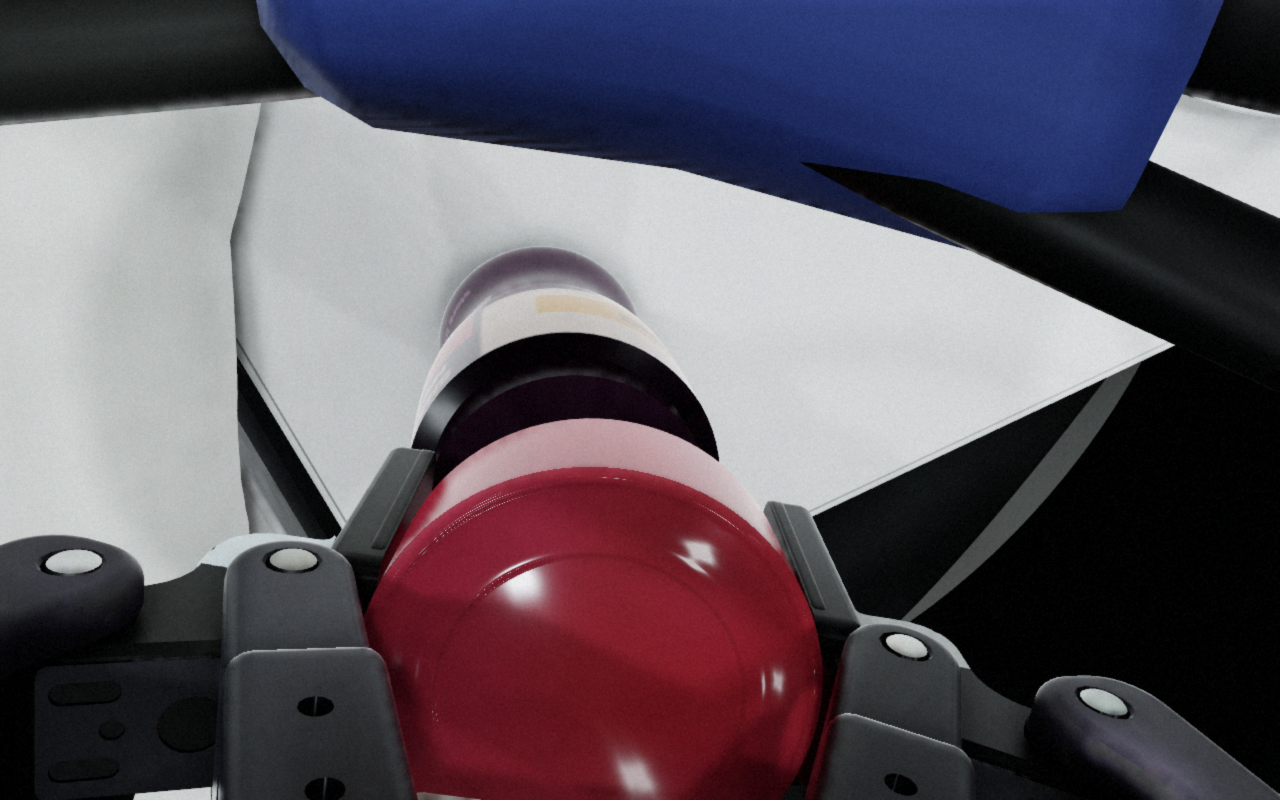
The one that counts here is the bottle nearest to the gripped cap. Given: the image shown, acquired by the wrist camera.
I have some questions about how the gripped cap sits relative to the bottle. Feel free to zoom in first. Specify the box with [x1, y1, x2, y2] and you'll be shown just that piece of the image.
[350, 190, 960, 800]
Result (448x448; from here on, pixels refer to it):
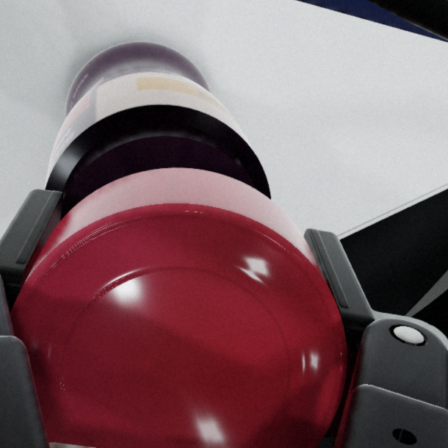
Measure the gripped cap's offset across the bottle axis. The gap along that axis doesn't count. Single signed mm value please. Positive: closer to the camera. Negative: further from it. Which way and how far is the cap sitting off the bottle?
-3.4
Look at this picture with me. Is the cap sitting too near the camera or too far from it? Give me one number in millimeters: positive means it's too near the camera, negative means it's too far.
-3.4 mm
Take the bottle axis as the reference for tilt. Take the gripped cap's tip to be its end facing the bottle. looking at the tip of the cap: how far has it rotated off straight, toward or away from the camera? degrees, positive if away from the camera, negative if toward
+4°
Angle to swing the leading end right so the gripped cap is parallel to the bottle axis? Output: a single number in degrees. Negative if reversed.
-5
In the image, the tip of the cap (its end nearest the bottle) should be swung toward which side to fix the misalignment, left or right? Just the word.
left
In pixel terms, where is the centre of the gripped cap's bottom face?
(177, 307)
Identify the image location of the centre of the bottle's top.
(162, 238)
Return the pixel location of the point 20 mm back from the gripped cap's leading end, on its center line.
(176, 366)
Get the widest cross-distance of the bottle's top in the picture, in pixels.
214 px
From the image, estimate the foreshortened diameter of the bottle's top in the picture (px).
195 px
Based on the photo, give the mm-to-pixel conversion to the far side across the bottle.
4.6
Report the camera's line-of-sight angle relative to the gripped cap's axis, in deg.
25°
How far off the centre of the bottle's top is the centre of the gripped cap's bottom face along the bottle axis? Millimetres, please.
22.7 mm
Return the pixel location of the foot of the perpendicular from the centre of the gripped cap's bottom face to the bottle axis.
(172, 290)
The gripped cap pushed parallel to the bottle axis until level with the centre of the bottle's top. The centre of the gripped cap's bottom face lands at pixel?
(166, 253)
